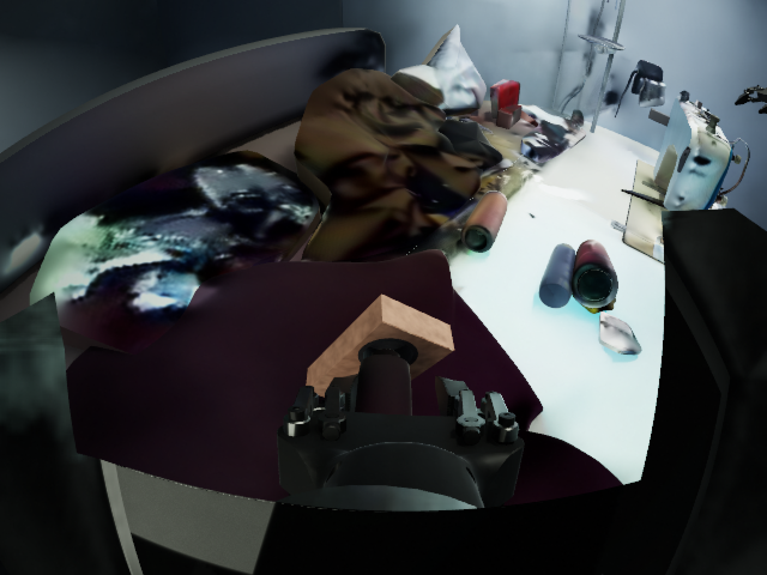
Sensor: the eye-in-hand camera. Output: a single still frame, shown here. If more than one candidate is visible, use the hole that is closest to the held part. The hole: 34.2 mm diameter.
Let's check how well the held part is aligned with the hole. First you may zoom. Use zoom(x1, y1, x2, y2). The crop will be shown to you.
zoom(310, 300, 460, 450)
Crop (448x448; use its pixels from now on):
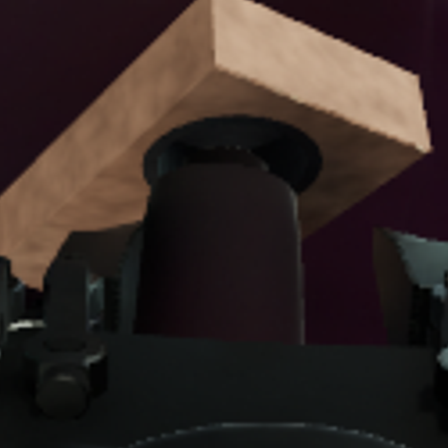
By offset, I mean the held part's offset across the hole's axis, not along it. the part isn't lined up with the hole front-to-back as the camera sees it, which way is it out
forward, toward the camera
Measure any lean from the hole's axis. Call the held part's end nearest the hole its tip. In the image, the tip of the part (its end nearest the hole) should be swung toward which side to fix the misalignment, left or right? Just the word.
left
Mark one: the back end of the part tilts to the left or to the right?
left
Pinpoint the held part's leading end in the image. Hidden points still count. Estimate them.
[224, 164]
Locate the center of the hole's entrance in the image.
[232, 167]
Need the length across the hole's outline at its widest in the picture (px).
150 px
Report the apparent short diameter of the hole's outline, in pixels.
81 px
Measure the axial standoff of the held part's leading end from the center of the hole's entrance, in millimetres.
3 mm
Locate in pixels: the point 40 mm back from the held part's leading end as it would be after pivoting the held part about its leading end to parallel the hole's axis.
[231, 325]
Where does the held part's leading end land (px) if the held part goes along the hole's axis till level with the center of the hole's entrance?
[224, 153]
